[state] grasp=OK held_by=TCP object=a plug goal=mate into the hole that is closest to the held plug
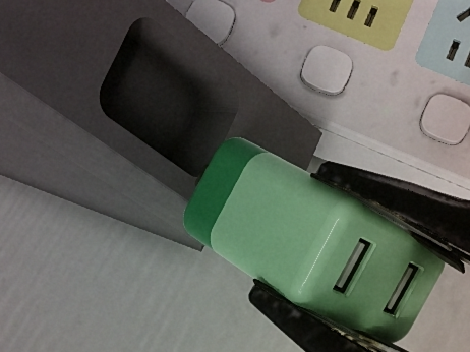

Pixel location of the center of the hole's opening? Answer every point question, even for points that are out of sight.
[172, 99]

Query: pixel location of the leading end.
[217, 183]

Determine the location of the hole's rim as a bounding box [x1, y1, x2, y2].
[91, 7, 245, 184]

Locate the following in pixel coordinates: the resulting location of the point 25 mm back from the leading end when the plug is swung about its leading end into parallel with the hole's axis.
[285, 191]

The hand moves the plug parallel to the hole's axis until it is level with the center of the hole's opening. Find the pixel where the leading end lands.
[152, 175]

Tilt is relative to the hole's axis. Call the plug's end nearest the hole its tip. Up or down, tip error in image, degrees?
Up 15°

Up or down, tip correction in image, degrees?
Down 15°

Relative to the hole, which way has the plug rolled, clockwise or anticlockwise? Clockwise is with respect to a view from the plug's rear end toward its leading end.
anticlockwise

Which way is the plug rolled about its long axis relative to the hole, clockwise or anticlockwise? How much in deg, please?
8 degrees anticlockwise

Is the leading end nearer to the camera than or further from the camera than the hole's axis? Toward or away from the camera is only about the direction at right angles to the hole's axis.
nearer

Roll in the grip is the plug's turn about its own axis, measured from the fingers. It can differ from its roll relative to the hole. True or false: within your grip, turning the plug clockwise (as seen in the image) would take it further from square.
False

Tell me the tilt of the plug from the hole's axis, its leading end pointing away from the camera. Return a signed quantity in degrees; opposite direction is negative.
3

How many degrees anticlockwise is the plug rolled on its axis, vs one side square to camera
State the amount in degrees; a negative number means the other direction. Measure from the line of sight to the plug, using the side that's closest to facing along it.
3
